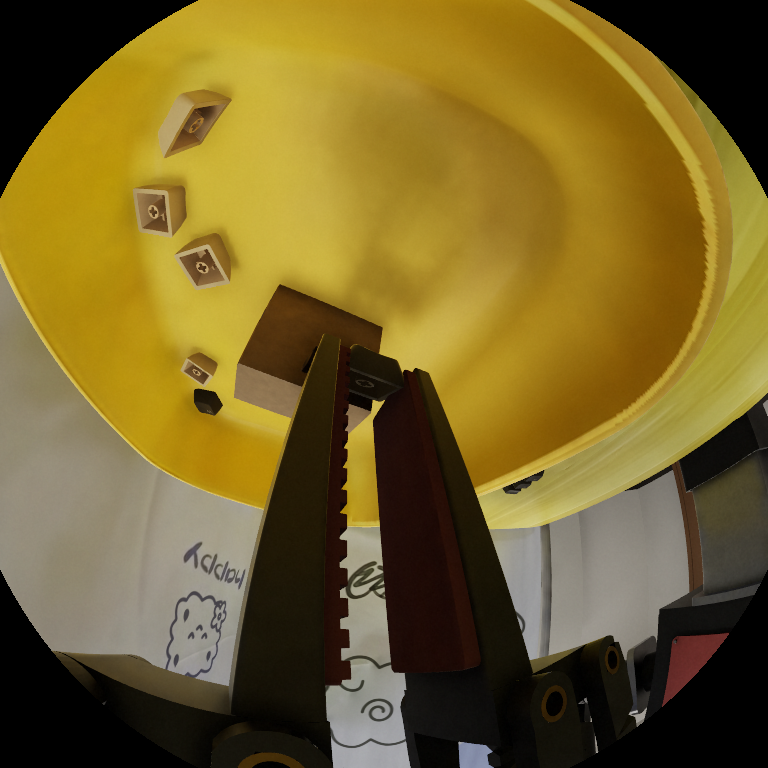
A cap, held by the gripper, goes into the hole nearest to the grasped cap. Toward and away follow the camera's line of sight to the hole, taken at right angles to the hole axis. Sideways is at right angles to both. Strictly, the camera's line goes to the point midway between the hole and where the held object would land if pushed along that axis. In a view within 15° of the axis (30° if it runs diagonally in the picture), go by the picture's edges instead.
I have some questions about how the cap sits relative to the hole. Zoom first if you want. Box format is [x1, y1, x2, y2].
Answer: [280, 310, 430, 460]
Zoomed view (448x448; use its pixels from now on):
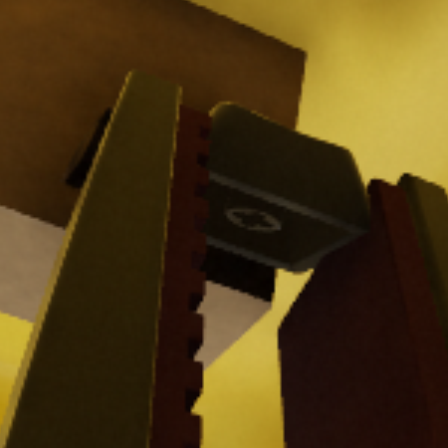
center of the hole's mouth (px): [159, 172]
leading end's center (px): [231, 205]
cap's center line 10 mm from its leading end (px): [265, 180]
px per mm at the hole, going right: 9.2
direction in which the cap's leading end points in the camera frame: [-0.40, 0.22, 0.89]
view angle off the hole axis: 38 degrees
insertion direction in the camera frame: [-0.47, 0.48, 0.74]
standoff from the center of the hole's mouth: 3.8 mm
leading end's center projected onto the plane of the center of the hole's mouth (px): [217, 223]

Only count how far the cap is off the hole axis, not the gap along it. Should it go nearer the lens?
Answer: No

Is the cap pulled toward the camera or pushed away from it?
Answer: pulled

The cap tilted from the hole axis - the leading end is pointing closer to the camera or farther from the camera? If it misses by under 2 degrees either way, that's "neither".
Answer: farther

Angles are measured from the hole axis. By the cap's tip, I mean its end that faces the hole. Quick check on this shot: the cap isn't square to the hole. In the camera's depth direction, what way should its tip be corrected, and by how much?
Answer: Toward the camera, 17°

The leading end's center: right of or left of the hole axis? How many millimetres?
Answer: 8.3 mm right

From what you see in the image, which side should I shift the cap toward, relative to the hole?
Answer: The left
